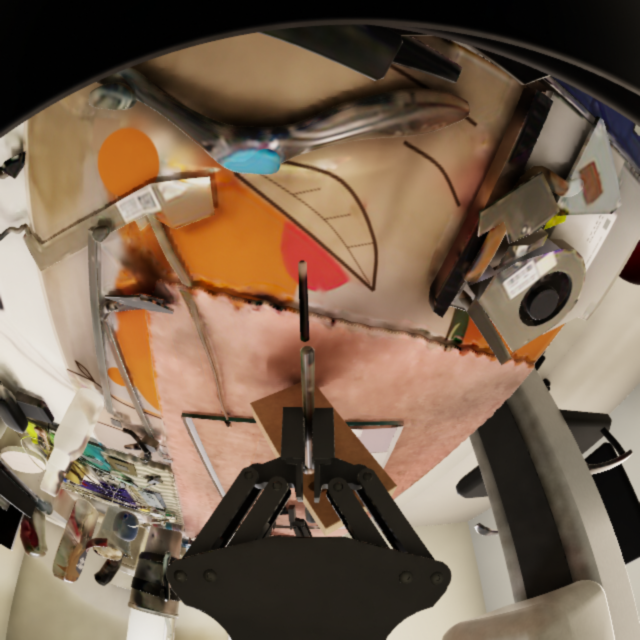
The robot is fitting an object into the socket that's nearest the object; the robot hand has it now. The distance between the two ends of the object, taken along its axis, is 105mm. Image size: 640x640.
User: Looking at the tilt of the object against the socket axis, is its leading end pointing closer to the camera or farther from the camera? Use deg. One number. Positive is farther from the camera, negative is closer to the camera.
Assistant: -2

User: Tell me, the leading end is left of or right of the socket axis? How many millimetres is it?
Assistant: left, 4.9 mm

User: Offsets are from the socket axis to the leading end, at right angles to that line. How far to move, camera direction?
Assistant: 3.8 mm away from the camera.

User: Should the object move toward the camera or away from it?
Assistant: away
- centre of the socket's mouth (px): [318, 482]
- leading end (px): [308, 467]
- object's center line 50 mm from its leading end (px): [306, 402]
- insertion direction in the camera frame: [-0.01, 0.79, 0.61]
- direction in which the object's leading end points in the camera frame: [-0.01, 0.81, 0.59]
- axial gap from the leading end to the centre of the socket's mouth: 27.5 mm
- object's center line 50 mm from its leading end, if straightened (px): [306, 405]
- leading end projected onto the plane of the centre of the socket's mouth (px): [309, 488]
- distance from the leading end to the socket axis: 6.2 mm
